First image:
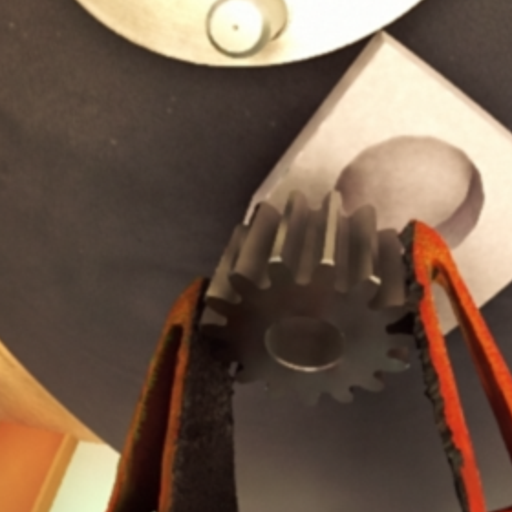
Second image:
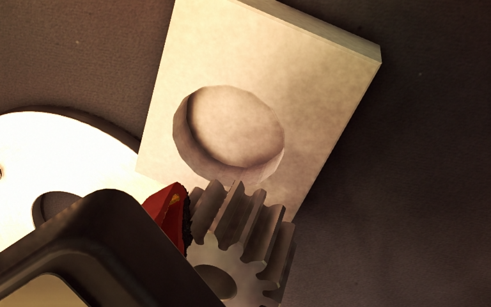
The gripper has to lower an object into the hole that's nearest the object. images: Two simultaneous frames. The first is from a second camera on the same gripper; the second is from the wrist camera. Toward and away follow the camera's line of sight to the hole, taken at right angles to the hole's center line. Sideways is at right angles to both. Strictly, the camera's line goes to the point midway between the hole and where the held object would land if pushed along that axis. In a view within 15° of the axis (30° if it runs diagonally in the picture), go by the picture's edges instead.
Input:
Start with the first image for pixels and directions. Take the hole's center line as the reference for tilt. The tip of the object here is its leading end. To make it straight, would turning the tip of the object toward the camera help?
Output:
Yes

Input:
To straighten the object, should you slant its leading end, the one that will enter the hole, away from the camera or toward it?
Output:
toward

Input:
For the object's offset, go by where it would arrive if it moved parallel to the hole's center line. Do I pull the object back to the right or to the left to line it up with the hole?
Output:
right

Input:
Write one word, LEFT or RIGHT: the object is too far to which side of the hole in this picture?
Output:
LEFT

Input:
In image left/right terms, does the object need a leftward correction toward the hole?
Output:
No

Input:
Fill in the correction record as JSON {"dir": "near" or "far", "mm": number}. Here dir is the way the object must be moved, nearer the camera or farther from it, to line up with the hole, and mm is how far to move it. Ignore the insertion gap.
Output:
{"dir": "near", "mm": 1.4}
